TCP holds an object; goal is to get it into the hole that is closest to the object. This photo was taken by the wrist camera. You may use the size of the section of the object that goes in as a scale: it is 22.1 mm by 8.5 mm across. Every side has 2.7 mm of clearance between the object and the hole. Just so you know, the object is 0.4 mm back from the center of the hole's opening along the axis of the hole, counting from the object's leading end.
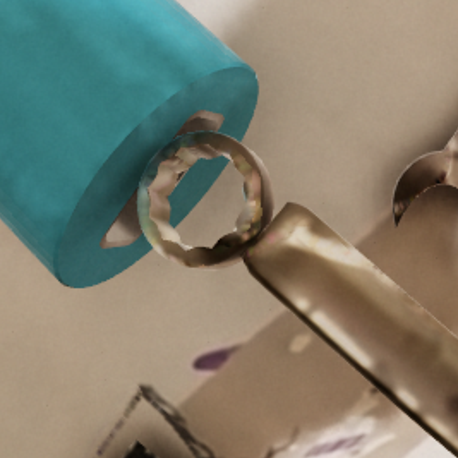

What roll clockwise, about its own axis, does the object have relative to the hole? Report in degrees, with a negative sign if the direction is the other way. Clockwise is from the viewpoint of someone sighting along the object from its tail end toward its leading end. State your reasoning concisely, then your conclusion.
Across its leading end, its midline runs from (139, 185) to (179, 134)
Matched to the hole, that would run from (141, 186) to (177, 133)
So it's rolled about 8° clockwise
=> 8
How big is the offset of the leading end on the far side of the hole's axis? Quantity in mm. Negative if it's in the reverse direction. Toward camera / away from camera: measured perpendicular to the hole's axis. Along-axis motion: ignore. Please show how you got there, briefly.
Leading end at (159, 159), hole at (161, 180)
Gap along the axis ≈ 0.4 mm
Pushed straight in, it lands at (157, 158)
Its miss has a component of 18.4 px closer to the camera
Scale that way ≈ 2.04 px/mm
Offset = 18.4 / 2.04 = 9.0 mm
=> -9.0
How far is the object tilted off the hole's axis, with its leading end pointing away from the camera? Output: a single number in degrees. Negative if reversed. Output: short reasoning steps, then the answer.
If it were straight, the object would be seen about 69° from end-on
It's seen about 64° from end-on
Its tail end leans 69 - 64 = 5° closer to the camera, so its leading end points farther from the camera
=> 5
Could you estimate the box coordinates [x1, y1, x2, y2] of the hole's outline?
[100, 115, 222, 242]
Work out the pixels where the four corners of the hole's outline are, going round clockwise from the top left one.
(192, 115), (222, 122), (136, 239), (100, 242)
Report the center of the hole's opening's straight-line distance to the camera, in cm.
16.0 cm
